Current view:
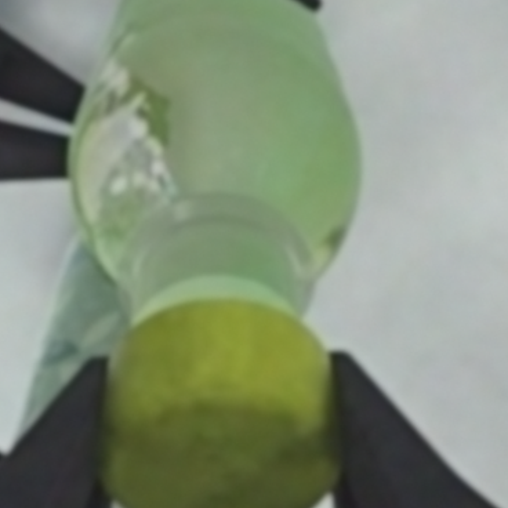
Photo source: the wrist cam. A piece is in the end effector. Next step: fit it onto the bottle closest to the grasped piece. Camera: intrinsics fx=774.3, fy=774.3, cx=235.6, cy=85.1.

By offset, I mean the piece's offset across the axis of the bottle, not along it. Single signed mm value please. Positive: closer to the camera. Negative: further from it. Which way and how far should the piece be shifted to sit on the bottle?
-1.7
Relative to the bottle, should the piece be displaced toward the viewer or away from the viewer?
Away from the viewer
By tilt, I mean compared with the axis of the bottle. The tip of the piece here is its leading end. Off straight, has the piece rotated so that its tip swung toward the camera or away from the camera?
Toward the camera
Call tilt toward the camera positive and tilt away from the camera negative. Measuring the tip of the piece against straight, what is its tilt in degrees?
+6°
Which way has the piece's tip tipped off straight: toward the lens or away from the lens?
Toward the lens, by 6°.
